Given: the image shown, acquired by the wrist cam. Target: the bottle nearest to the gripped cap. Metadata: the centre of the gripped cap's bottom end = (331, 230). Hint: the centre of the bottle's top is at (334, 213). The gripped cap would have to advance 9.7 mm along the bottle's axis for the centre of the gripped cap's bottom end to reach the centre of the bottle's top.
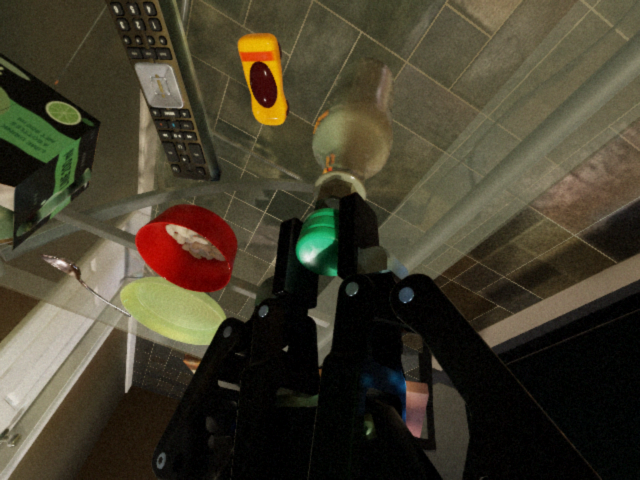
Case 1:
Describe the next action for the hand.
Shift the gripped cap 1.7 mm toward the camera. Then slide it straight on.

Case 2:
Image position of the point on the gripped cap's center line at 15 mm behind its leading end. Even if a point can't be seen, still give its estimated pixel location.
(326, 254)

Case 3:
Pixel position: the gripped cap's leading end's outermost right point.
(360, 236)

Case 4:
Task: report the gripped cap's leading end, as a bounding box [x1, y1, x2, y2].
[303, 207, 360, 250]

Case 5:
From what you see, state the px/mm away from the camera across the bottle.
1.7

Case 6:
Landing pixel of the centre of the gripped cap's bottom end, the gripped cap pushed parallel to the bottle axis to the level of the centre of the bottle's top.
(334, 216)

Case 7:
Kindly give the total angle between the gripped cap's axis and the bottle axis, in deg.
0°
